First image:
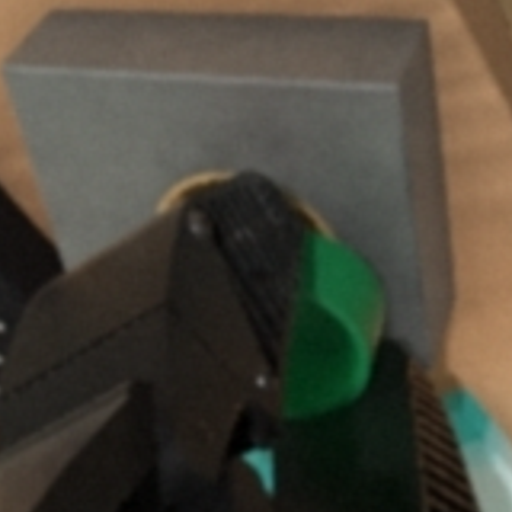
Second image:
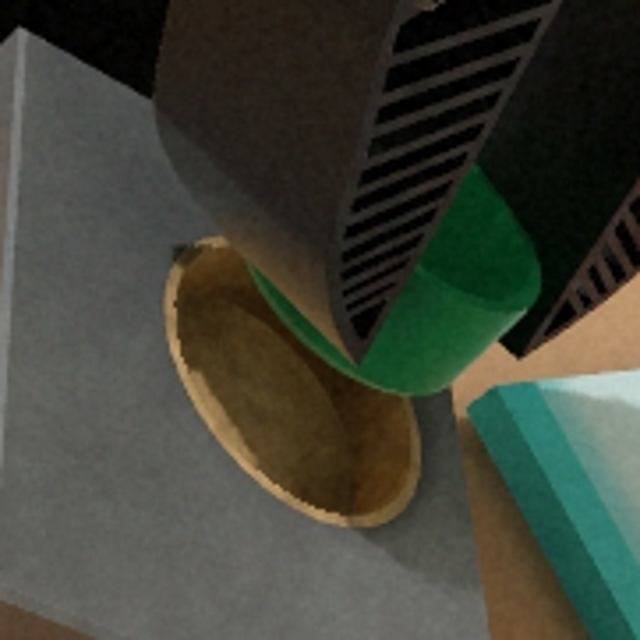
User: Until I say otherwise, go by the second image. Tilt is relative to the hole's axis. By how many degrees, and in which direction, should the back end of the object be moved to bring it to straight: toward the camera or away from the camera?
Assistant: 3°, toward the camera

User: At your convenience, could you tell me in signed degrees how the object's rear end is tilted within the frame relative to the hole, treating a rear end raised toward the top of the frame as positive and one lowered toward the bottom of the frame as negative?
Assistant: +6°

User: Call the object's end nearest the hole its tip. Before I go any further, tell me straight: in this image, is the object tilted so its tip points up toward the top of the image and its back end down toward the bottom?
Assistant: No

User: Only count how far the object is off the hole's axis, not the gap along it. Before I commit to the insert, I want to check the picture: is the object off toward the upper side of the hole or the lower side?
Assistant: It's off toward the upper side in the picture.

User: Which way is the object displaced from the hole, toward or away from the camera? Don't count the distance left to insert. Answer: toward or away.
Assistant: away
